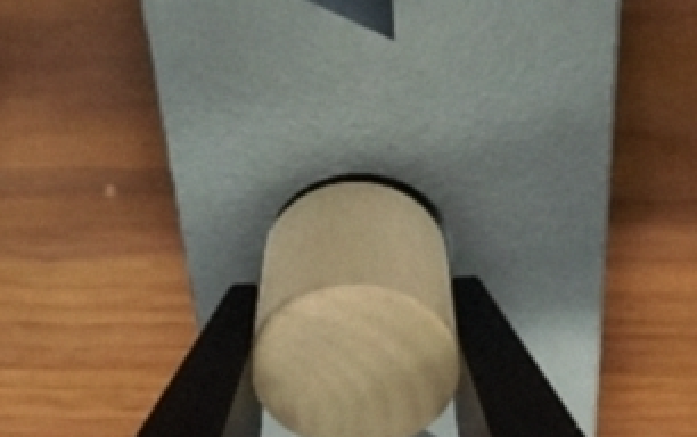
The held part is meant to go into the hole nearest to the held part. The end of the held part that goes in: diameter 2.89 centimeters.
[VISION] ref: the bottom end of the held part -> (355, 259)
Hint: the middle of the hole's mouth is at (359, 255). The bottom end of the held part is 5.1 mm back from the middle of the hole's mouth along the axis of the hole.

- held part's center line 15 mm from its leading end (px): (355, 313)
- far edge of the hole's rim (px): (357, 330)
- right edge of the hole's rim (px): (453, 257)
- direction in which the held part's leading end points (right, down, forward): [0.03, -0.53, 0.85]
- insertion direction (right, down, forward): [0.04, -0.54, 0.84]
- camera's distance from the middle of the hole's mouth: 18.8 cm
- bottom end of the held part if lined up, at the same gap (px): (358, 272)
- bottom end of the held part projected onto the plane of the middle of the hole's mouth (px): (355, 242)
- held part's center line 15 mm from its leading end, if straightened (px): (353, 314)
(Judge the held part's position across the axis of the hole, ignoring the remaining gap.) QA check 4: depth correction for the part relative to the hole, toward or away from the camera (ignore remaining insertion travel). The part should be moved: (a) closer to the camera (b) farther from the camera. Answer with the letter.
b
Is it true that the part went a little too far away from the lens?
No
